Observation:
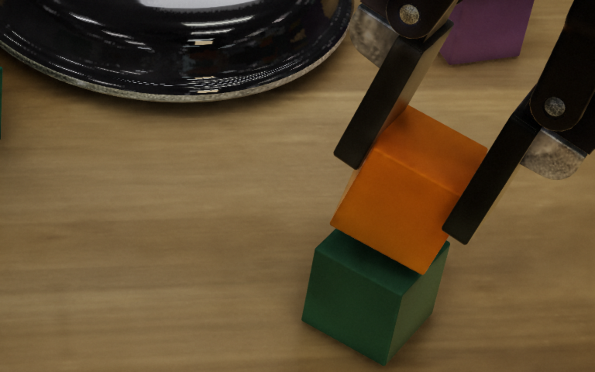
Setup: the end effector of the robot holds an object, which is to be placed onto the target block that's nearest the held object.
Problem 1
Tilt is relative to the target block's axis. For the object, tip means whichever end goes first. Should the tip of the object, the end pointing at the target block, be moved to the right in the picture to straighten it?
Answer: Yes

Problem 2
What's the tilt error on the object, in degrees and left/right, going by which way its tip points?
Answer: 15.5° left

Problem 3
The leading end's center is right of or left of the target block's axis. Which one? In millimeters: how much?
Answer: 0 mm

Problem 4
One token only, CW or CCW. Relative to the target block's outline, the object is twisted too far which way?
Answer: CCW

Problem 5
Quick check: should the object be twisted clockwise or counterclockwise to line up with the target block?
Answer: clockwise

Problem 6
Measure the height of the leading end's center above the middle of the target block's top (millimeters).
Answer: 5 mm

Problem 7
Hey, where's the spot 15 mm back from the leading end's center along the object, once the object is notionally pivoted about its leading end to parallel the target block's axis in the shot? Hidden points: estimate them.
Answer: x=397, y=177

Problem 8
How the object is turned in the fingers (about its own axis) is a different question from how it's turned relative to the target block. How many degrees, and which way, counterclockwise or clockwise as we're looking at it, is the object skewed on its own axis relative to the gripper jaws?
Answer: 11.2 degrees counterclockwise

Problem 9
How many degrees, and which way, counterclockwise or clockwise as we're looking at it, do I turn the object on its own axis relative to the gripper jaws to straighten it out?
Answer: 11.2 degrees clockwise

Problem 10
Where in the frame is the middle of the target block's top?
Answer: x=383, y=245

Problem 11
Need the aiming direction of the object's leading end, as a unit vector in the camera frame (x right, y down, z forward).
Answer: [-0.41, 0.72, 0.56]

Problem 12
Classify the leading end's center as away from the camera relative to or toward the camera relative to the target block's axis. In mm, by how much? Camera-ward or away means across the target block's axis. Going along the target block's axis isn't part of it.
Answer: away, 2 mm

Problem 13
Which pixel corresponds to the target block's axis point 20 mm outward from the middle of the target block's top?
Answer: x=397, y=184

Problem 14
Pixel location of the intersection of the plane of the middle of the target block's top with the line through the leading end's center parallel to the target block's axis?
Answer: x=383, y=238

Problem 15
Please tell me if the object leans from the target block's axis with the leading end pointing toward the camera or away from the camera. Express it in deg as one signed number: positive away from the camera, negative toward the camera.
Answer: -5.5

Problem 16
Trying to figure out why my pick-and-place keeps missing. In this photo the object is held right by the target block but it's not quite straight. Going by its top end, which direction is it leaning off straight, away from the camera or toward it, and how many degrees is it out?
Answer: Away from the camera, 5.5°

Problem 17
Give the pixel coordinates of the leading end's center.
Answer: x=386, y=223

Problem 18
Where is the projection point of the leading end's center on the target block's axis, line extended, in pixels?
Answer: x=387, y=229

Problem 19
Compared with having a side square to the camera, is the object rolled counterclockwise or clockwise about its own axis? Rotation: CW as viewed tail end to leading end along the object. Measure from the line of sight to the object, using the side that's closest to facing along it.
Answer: counterclockwise

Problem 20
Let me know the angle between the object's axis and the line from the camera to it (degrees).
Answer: 56.6 degrees

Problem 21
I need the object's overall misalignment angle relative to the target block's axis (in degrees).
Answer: 16.4 degrees
